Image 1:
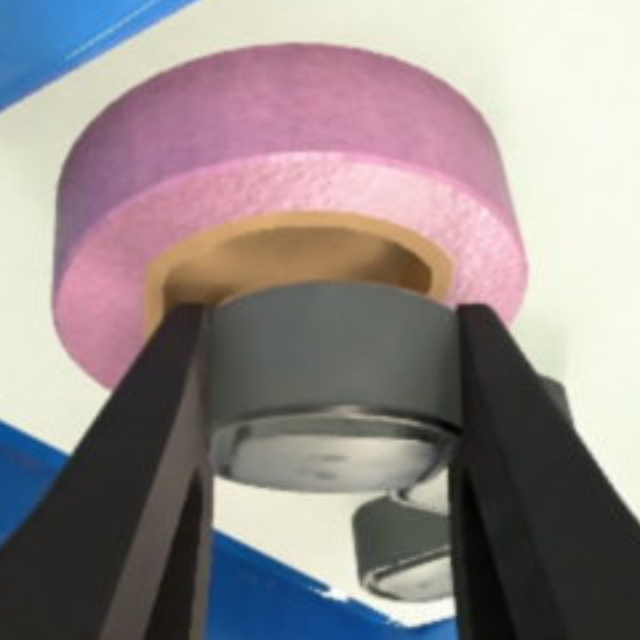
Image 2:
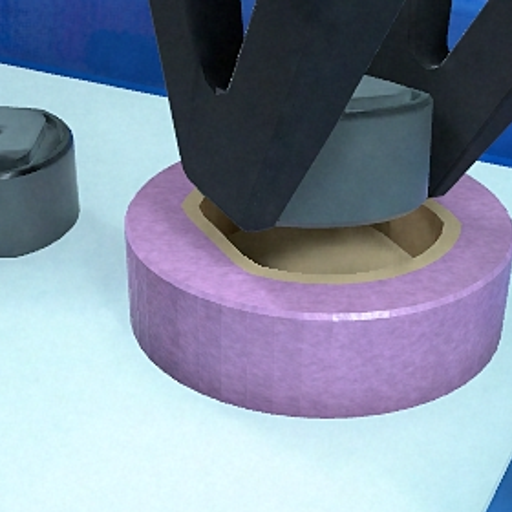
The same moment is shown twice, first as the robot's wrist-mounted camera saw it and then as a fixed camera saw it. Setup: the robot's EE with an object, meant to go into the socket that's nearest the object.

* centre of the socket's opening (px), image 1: (293, 319)
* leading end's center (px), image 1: (330, 334)
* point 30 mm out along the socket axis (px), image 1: (321, 598)
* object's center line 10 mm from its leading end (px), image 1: (330, 429)
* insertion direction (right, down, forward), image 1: [-0.09, -0.85, 0.53]
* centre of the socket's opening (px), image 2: (320, 214)
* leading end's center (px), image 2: (311, 200)
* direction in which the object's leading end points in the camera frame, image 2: [-0.01, 0.90, 0.43]
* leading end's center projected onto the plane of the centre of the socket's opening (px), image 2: (309, 229)
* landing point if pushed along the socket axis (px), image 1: (327, 303)

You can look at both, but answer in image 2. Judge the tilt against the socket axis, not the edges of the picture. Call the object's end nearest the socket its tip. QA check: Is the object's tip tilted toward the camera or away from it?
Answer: The tip is tilted 11° toward the camera.

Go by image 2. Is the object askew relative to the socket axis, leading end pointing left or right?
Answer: right

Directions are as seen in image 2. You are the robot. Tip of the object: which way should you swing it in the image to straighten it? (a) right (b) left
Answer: b

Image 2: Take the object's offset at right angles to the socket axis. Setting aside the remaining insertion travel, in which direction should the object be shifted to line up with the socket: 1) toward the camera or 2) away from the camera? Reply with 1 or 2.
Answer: 2

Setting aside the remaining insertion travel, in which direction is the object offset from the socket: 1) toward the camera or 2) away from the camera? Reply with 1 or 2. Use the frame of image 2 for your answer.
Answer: 1

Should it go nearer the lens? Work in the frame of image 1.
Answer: No
